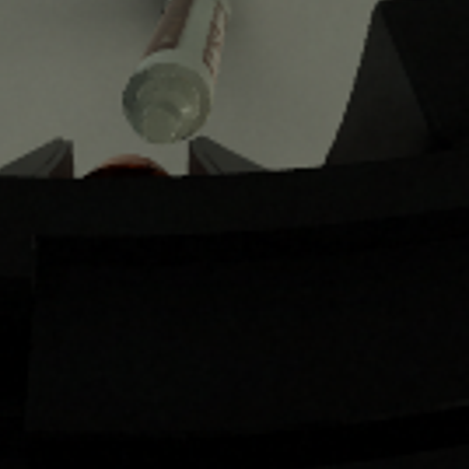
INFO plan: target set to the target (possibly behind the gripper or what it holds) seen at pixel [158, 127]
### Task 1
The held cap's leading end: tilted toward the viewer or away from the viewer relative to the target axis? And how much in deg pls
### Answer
Hard to tell from this view: probably between 8.0 degrees toward and 24.0 degrees away. I'd look again from closer, or from another side.
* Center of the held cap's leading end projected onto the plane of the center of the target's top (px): (143, 151)
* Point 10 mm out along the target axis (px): (154, 144)
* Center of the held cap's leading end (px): (131, 196)
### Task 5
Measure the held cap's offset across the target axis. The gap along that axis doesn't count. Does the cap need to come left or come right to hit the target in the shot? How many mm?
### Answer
Right, 1.7 mm
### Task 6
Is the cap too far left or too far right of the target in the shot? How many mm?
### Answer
Left, 1.7 mm
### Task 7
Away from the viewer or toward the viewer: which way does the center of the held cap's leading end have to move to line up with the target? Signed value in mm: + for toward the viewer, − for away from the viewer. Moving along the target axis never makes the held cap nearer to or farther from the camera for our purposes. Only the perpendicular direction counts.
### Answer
5.4
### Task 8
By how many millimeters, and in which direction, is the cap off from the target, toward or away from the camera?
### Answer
5.4 mm away from the camera
